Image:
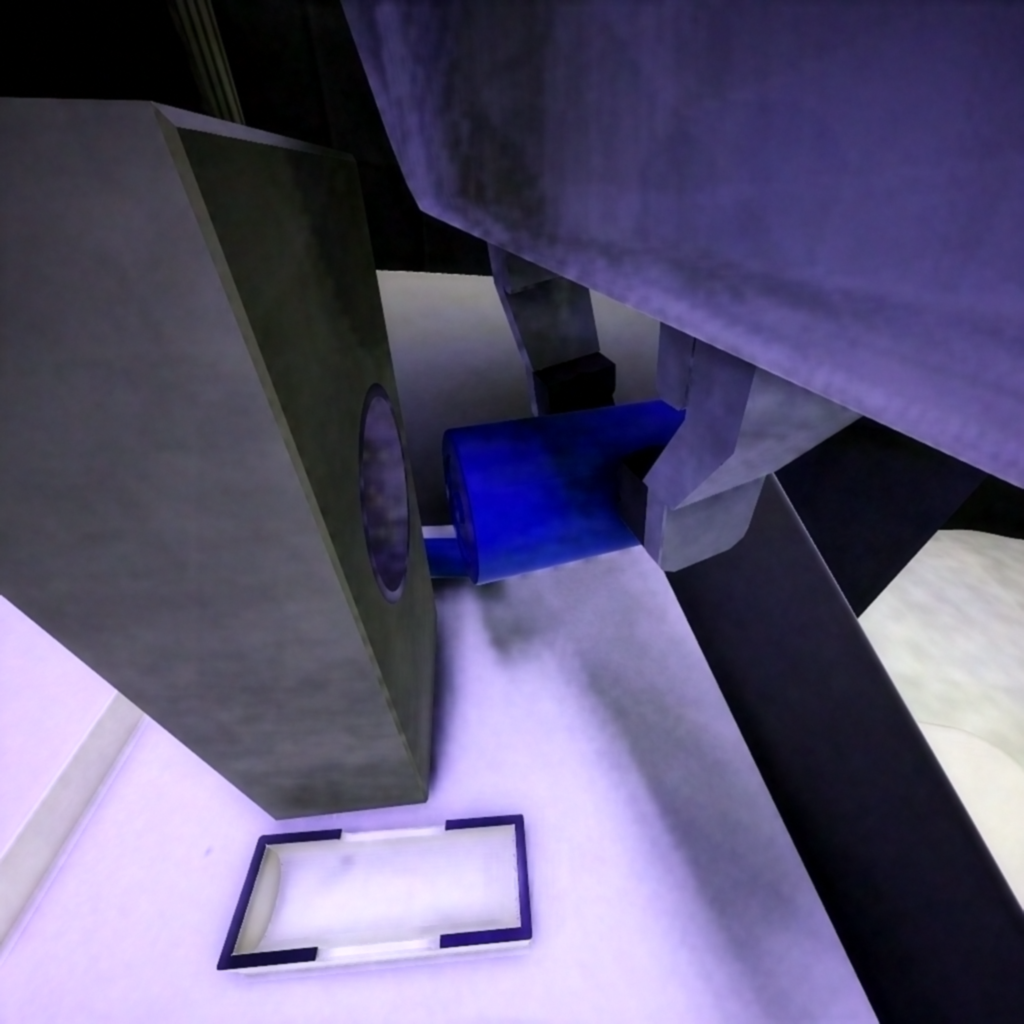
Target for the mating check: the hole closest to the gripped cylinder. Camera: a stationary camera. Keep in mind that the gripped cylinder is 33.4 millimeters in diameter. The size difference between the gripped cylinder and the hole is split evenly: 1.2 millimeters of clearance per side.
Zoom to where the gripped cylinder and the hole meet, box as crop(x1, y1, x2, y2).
crop(250, 230, 710, 690)
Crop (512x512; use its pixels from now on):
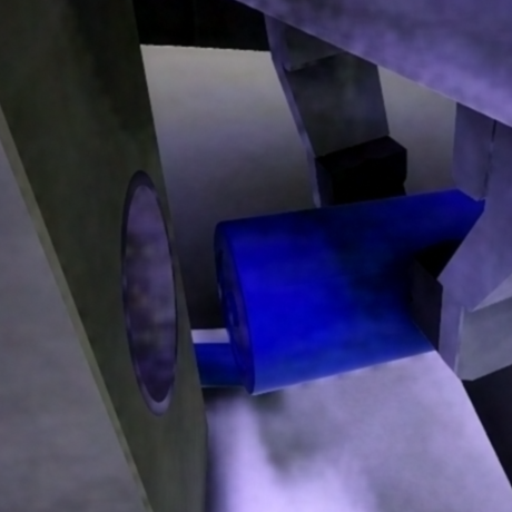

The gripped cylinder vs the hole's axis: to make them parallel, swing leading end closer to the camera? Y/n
no

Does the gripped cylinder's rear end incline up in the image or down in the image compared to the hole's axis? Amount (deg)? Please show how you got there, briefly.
Leading end at (229, 310)
30 mm back along its center line: (370, 283)
If it were straight, that would be at (382, 302)
The difference has a component of 19.0 px up in the image
At about 4.93 px/mm, that's 19.0 / 4.93 = 3.9 mm
Its rear end leans asin(3.9 / 30) = 7° that way, so its leading end points down in the image
Answer: up, 7°

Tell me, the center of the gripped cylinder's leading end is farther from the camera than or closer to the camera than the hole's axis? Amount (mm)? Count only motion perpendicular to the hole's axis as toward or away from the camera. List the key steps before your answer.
Leading end at (229, 310), hole at (156, 295)
Gap along the axis ≈ 11.6 mm
Pushed straight in, it lands at (167, 314)
Its miss has a component of 10.2 px farther from the camera
Scale that way ≈ 1.12 px/mm
Offset = 10.2 / 1.12 = 9.1 mm
Answer: farther, 9.1 mm

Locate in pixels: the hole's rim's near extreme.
(126, 294)

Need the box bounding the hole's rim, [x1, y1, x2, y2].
[125, 184, 175, 402]

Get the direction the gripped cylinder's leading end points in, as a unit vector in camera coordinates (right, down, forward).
[-0.95, 0.19, -0.25]

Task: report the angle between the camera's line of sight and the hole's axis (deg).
78°

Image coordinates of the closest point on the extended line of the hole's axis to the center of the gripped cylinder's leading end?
(225, 291)

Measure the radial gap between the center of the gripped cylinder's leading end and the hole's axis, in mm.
9.8 mm

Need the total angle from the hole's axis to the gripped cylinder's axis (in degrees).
13°
